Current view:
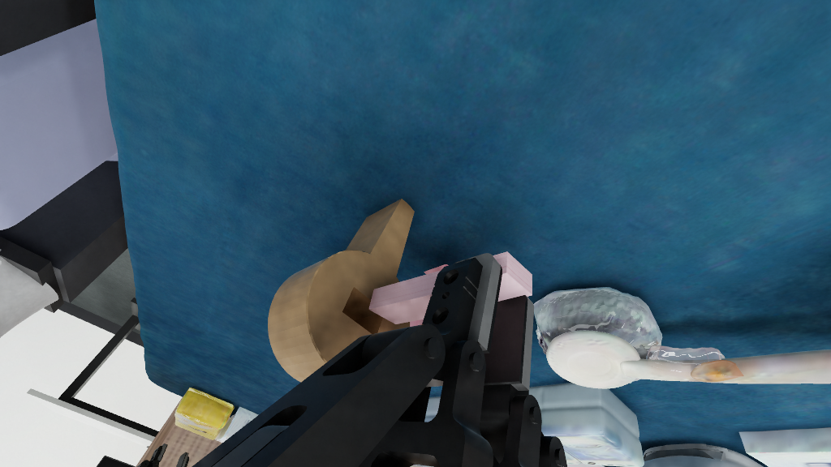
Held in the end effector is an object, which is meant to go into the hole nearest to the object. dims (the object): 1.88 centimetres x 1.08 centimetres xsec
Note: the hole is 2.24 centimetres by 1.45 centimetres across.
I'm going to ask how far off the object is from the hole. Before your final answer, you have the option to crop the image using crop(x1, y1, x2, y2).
crop(300, 210, 450, 360)
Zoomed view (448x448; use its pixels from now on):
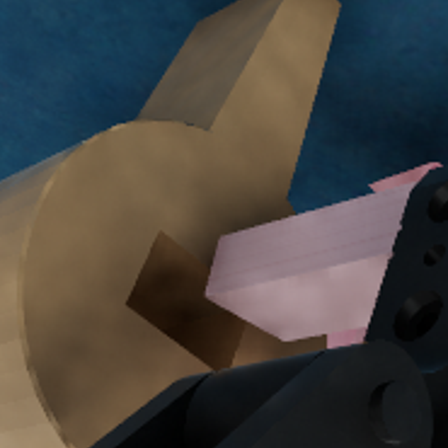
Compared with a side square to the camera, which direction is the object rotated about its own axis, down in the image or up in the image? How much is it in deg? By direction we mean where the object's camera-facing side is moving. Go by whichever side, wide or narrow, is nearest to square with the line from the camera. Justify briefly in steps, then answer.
Across its leading end, its midline runs from (245, 319) to (259, 260)
Square to the camera, that would run from (259, 321) to (245, 258)
So it's rolled about 33° up in the image
Answer: up, 33°
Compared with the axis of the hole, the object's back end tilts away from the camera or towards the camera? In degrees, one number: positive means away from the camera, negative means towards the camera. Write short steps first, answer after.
Leading end at (252, 289)
20 mm back along its center line: (338, 269)
If it were straight, that would be at (337, 265)
The difference has a component of 0.1 px away from the camera
At about 4.25 px/mm, that's 0.1 / 4.25 = 0.0 mm
Its back end leans asin(0.0 / 20) = 0° that way
Answer: 0
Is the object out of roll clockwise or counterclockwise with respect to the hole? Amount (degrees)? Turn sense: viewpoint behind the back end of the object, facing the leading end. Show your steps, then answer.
Across its leading end, its midline runs from (245, 319) to (259, 260)
Matched to the hole, that would run from (241, 317) to (262, 263)
So it's rolled about 9° counterclockwise
Answer: counterclockwise, 9°
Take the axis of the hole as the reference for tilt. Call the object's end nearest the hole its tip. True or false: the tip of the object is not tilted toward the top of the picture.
False
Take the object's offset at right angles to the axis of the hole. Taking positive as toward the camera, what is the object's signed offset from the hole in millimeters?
-11.0 mm
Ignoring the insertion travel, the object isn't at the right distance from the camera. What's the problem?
It's too far from the camera.
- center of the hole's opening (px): (192, 304)
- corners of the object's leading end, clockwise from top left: (219, 236), (296, 283), (284, 341), (204, 297)
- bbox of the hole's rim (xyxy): [125, 229, 253, 379]
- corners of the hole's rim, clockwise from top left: (159, 229), (253, 304), (225, 379), (125, 304)
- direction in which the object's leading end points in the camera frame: [-0.73, 0.28, 0.62]
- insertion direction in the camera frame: [-0.72, 0.32, 0.62]
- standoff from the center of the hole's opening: 2.8 mm
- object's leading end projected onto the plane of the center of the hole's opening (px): (241, 292)
